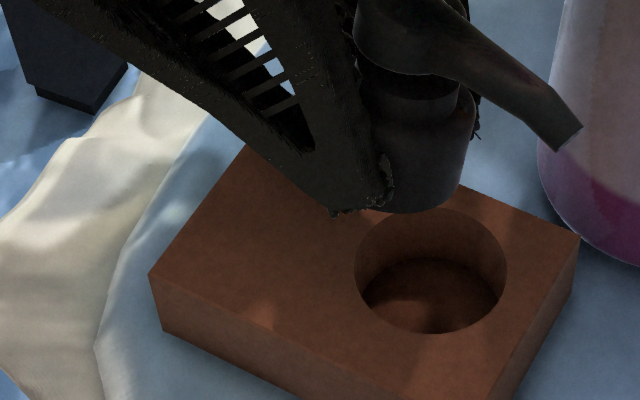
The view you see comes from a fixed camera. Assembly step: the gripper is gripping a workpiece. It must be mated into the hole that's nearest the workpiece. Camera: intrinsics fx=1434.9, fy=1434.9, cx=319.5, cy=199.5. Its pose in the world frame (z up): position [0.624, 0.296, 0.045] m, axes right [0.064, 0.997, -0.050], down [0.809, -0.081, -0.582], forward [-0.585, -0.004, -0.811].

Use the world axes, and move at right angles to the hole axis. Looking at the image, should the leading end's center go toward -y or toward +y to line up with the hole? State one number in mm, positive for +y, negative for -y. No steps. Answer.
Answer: 8.8
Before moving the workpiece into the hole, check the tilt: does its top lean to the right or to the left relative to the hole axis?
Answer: right
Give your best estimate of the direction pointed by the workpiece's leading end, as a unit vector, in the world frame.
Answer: [0.19, -0.21, -0.96]
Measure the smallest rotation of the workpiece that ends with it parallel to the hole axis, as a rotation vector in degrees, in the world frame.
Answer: [12, 11, 0]
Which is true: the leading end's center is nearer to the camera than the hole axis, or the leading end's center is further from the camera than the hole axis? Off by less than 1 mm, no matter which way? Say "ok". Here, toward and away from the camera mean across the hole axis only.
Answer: further
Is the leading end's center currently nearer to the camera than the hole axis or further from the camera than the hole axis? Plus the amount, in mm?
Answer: further, 5.5 mm
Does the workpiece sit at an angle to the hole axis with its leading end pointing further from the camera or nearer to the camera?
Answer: nearer
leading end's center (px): (385, 163)
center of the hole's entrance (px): (430, 268)
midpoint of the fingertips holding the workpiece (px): (411, 172)
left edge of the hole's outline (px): (353, 268)
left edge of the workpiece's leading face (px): (310, 152)
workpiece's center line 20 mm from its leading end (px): (403, 86)
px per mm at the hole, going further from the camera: 3.8
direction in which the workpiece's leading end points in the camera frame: [-0.14, 0.73, 0.67]
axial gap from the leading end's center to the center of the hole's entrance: 31.0 mm
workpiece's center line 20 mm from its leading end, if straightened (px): (384, 100)
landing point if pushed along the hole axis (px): (387, 247)
